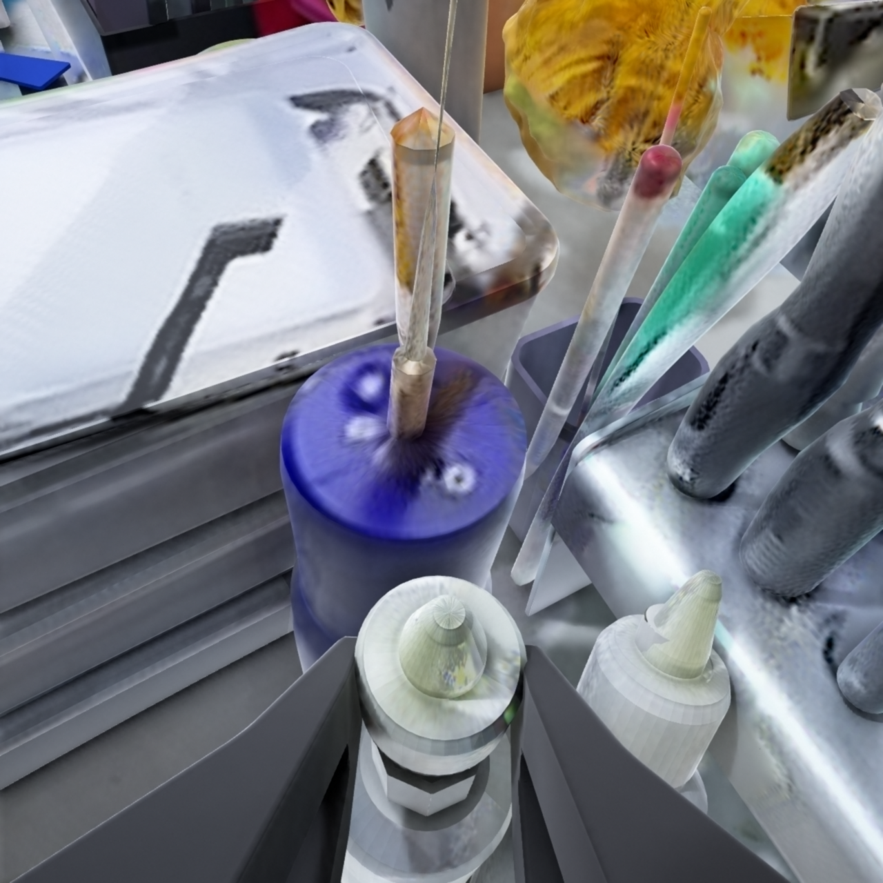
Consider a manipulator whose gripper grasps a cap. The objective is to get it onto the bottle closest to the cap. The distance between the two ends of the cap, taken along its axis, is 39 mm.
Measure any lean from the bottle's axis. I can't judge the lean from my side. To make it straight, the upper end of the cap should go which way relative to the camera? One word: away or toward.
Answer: away
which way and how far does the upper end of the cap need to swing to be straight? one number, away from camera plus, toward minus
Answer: +4°
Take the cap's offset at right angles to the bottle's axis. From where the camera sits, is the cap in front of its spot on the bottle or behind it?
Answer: behind
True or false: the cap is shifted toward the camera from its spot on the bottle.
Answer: False
